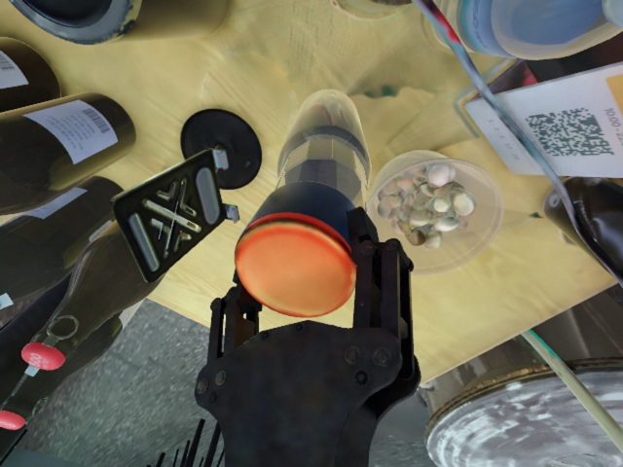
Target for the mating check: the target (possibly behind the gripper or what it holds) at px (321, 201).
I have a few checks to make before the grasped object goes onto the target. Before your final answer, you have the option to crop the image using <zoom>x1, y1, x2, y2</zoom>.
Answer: <zoom>200, 90, 430, 320</zoom>
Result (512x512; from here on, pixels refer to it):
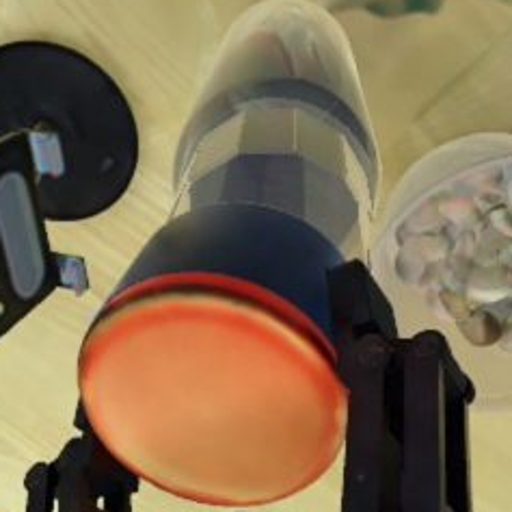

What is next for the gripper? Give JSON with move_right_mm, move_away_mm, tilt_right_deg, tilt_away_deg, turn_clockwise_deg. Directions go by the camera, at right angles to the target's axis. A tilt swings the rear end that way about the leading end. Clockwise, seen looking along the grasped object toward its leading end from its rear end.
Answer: {"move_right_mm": 4.5, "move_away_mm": -13.8, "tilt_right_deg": 8, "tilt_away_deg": 2, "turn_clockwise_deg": 0}
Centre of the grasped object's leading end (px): [245, 312]
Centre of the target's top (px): [269, 248]
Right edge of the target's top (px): [374, 259]
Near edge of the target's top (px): [281, 146]
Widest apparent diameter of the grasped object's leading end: 238 px
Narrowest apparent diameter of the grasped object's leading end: 200 px
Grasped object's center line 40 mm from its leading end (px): [207, 407]
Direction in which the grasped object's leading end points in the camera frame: [0.20, -0.51, 0.84]
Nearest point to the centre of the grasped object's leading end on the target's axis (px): [267, 269]
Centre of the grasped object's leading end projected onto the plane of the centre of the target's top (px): [248, 290]
